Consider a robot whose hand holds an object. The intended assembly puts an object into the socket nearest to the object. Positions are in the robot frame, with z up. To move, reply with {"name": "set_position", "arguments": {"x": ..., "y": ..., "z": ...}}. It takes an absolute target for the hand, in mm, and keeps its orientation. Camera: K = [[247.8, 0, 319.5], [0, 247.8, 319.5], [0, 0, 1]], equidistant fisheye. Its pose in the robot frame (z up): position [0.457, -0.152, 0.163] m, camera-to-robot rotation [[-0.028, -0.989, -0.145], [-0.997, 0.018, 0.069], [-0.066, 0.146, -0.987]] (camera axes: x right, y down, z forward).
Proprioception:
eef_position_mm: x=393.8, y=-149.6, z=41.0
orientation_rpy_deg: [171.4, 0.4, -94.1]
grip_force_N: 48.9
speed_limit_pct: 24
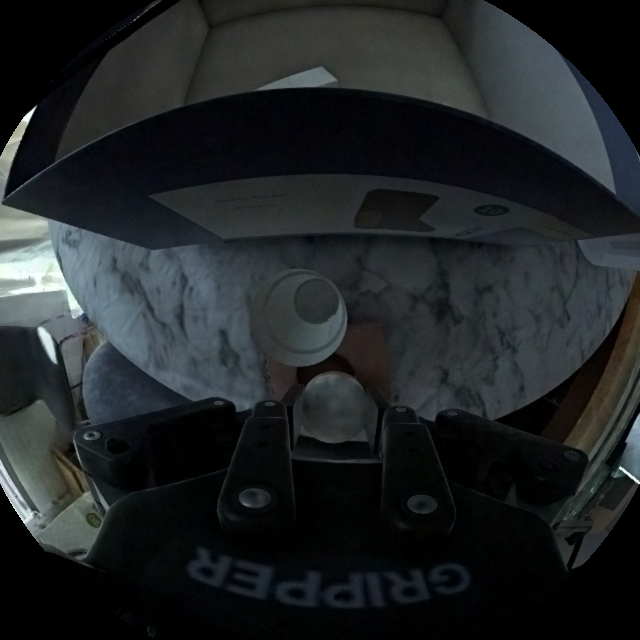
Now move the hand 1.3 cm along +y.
{"name": "set_position", "arguments": {"x": 393.8, "y": -136.6, "z": 41.0}}
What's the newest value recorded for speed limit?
24%
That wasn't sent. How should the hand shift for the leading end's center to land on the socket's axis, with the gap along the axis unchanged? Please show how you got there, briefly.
Now at x=393.8, y=-149.6, z=41.0
Move by x=8.8, y=5.6, z=0.0
x: 393.8 + 8.8 = 402.6
y: -149.6 + 5.6 = -144.0
z: 41.0 + 0.0 = 41.0
=> {"name": "set_position", "arguments": {"x": 402.6, "y": -144.0, "z": 41.0}}
